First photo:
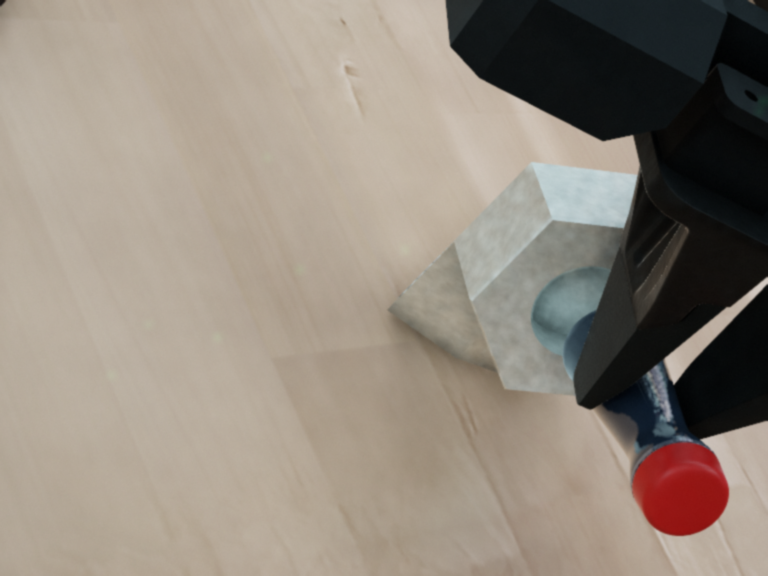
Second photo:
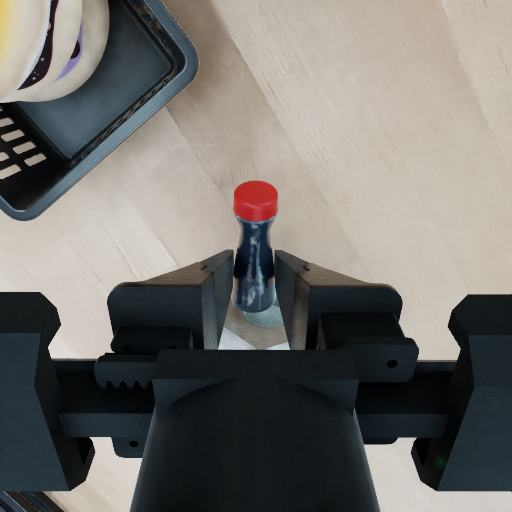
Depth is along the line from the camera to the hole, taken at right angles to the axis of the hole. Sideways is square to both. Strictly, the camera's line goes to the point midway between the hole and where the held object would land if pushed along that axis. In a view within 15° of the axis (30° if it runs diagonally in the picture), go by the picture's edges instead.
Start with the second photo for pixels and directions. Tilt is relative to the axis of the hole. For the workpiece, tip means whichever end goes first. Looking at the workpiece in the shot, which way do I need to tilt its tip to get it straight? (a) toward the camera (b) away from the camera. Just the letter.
a
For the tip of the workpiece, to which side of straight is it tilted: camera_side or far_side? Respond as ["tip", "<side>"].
["tip", "far_side"]
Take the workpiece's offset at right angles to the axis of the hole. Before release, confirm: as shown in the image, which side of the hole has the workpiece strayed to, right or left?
Left
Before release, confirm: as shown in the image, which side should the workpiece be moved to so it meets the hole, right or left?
Right
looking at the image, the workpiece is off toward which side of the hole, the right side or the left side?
the left side
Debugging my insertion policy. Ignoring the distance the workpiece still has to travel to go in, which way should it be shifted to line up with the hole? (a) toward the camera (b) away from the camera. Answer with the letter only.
a
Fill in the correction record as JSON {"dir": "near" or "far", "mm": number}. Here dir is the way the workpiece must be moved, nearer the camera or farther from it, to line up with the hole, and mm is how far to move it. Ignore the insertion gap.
{"dir": "near", "mm": 2.5}
